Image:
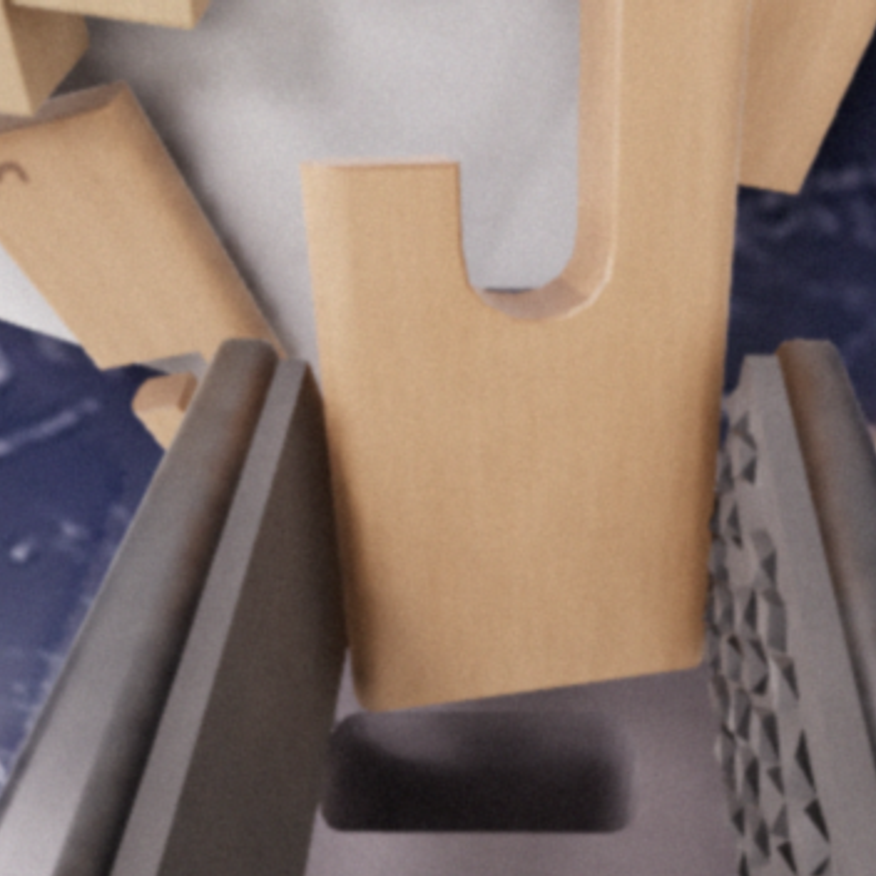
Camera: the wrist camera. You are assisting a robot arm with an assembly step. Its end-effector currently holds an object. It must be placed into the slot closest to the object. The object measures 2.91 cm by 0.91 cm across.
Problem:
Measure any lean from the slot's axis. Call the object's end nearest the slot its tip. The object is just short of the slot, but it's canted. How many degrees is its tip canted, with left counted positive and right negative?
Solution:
+3°
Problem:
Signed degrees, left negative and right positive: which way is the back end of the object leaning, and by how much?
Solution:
+3°
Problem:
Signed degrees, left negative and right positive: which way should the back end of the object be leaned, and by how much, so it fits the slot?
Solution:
-3°
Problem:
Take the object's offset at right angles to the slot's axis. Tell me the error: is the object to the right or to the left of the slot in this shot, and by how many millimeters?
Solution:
To the right, 5.5 millimeters
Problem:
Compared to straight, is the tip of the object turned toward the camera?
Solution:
Yes
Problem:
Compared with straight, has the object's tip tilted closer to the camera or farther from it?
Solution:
Closer to the camera.
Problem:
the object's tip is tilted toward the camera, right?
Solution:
yes
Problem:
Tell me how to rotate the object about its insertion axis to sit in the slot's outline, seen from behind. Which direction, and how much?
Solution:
Clockwise, 13 degrees
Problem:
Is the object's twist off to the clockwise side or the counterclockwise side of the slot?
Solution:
counterclockwise
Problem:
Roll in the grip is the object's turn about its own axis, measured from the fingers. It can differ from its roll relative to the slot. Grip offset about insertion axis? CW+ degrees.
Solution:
-14°
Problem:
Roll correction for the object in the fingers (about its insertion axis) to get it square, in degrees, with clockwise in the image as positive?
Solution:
14°
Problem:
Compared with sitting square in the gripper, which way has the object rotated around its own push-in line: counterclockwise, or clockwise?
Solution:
It has rotated counterclockwise, by 14 degrees.
